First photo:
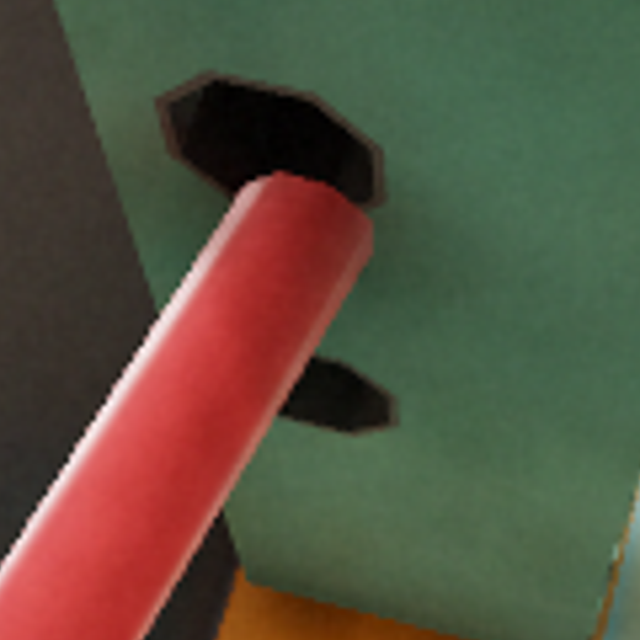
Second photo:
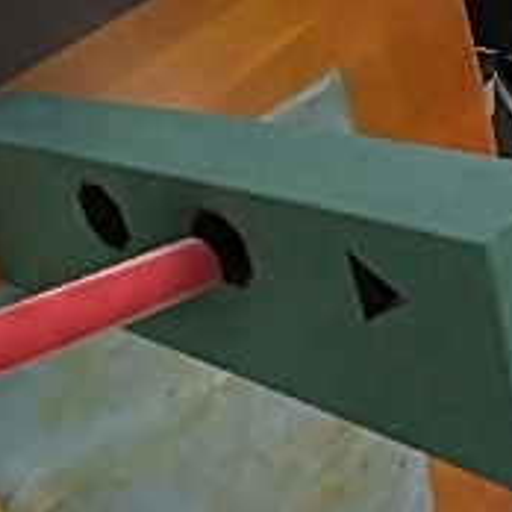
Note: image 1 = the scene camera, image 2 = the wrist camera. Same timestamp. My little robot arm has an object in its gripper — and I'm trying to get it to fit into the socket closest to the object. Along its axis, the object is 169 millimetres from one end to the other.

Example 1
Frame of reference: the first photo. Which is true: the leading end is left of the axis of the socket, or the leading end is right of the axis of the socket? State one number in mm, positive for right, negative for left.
4
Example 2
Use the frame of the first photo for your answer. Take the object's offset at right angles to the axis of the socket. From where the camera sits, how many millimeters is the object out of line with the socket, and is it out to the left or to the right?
4 mm, to the right
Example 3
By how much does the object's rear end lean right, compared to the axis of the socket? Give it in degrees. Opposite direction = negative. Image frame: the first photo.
-8
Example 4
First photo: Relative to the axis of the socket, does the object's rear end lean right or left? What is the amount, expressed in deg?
left, 8°
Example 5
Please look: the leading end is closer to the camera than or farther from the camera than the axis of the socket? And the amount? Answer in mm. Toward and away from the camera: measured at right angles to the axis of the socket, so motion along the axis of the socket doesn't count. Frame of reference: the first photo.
farther, 4 mm
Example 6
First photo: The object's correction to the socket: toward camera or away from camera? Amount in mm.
Toward camera, 4 mm.
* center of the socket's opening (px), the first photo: (272, 152)
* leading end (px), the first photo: (312, 213)
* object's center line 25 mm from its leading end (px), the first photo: (134, 547)
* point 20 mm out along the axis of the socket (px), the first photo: (172, 437)
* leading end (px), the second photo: (204, 260)
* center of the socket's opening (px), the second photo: (221, 248)
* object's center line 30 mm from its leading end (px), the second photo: (58, 331)
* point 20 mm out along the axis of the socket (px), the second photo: (128, 311)
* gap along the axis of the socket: 1 mm
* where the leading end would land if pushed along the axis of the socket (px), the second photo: (209, 257)
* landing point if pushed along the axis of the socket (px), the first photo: (316, 199)
